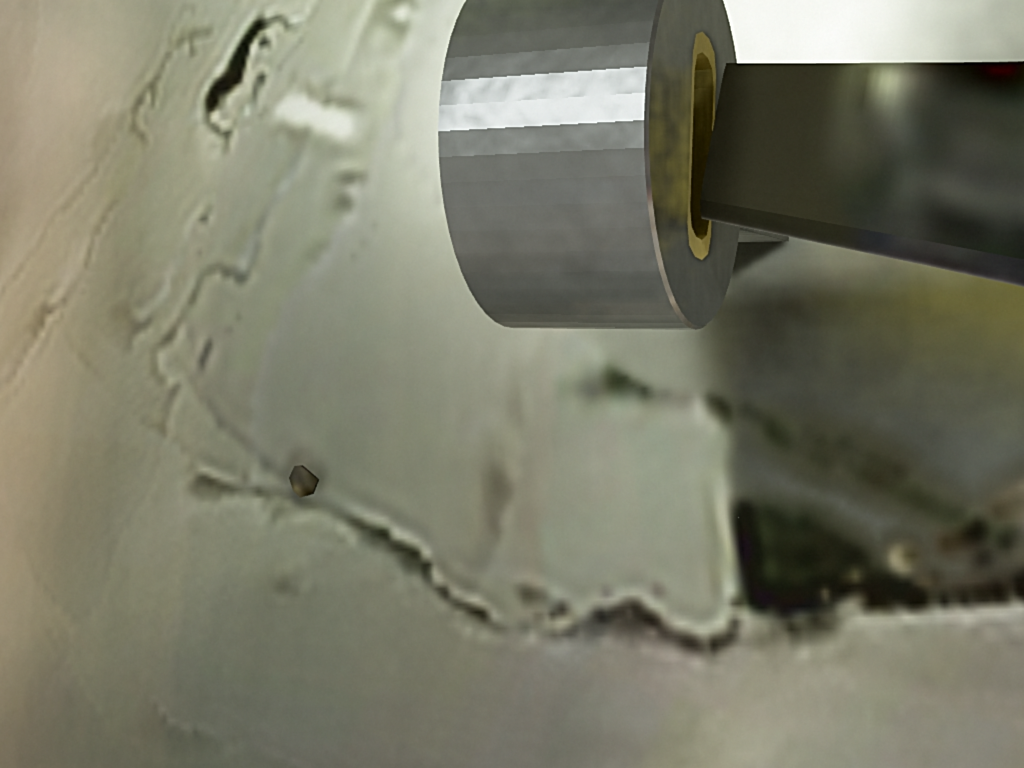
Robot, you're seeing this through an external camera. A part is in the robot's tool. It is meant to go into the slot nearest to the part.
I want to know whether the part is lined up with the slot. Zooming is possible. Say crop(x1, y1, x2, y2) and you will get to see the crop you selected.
crop(504, 0, 1024, 520)
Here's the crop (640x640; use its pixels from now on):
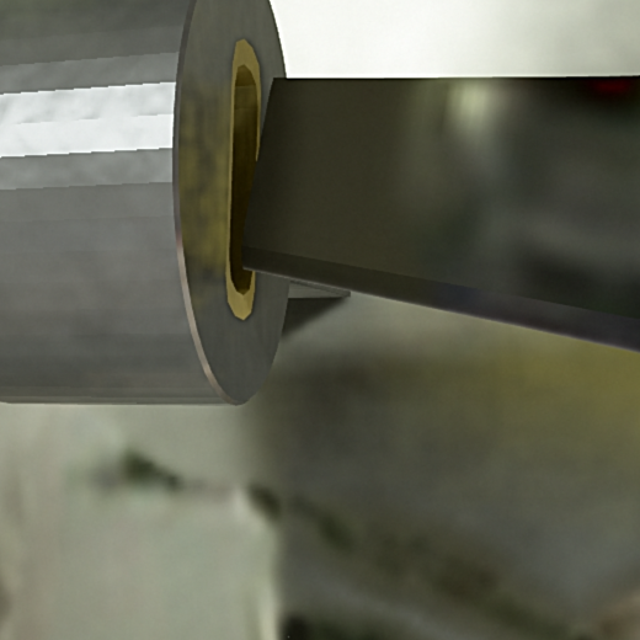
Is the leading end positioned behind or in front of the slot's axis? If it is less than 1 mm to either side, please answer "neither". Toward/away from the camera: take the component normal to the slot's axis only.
neither
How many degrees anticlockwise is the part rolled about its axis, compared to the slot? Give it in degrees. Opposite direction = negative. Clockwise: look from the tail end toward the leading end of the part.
-15
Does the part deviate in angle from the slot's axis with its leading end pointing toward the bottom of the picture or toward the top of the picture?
up
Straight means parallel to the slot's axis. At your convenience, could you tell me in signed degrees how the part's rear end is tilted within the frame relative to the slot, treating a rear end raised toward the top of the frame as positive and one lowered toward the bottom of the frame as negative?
-8°
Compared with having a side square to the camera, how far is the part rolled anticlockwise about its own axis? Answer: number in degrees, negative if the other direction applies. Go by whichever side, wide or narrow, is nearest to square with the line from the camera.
-26
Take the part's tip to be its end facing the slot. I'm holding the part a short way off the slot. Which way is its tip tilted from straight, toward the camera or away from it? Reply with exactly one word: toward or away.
toward
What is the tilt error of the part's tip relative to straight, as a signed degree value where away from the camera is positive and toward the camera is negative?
-7°
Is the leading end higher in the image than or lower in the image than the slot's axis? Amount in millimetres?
0.8 mm higher
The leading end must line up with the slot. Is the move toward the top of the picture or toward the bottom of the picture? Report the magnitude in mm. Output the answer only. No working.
0.8 mm down
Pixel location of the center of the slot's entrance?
(243, 180)
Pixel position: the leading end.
(259, 173)
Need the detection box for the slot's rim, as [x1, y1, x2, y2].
[229, 64, 257, 294]
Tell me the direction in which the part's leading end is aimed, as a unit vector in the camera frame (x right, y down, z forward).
[-0.96, -0.15, 0.25]
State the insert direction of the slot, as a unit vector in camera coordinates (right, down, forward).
[-0.92, -0.02, 0.39]
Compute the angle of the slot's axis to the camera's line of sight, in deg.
75
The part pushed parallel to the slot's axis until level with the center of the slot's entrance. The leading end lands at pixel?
(244, 174)
